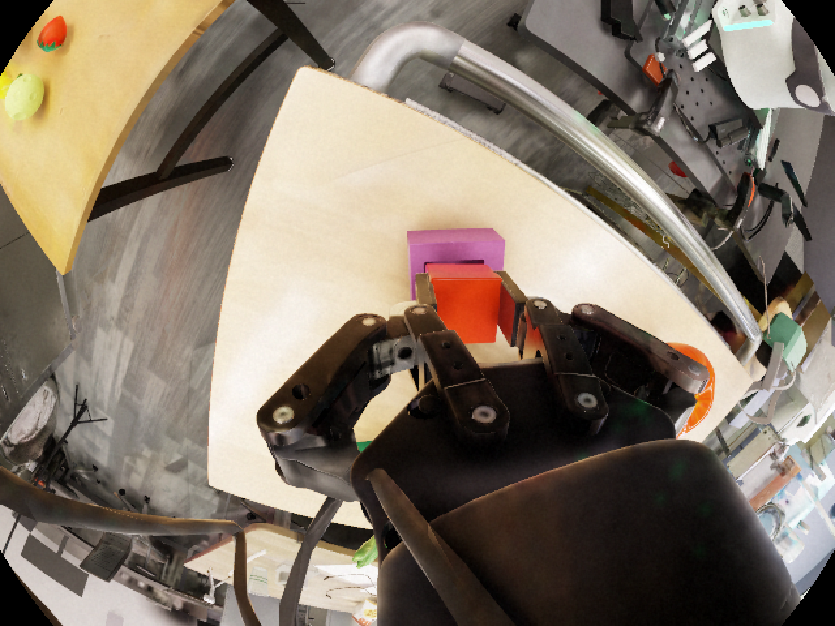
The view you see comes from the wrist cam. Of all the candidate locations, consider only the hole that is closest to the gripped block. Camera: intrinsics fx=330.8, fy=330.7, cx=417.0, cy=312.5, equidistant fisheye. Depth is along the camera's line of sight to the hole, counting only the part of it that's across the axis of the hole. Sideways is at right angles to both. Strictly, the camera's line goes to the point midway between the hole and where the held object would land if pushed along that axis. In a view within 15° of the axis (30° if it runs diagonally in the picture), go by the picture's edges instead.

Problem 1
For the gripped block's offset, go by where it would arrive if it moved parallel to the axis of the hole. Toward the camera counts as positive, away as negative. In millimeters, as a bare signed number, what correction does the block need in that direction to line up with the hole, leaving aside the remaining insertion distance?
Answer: -2.4
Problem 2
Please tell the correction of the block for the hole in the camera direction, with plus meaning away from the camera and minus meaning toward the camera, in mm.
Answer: +2.4 mm
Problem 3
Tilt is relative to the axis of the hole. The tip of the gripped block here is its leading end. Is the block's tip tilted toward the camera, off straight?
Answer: No.
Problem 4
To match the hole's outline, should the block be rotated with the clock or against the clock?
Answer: against
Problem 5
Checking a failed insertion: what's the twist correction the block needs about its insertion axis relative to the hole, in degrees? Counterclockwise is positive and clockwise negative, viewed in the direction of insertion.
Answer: 3.0°
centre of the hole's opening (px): [453, 288]
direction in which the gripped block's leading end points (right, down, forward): [-0.07, -0.38, 0.92]
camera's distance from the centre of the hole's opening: 18.7 cm
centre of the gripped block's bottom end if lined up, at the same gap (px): [457, 297]
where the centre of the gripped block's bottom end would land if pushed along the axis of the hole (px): [452, 285]
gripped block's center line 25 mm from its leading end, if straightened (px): [465, 317]
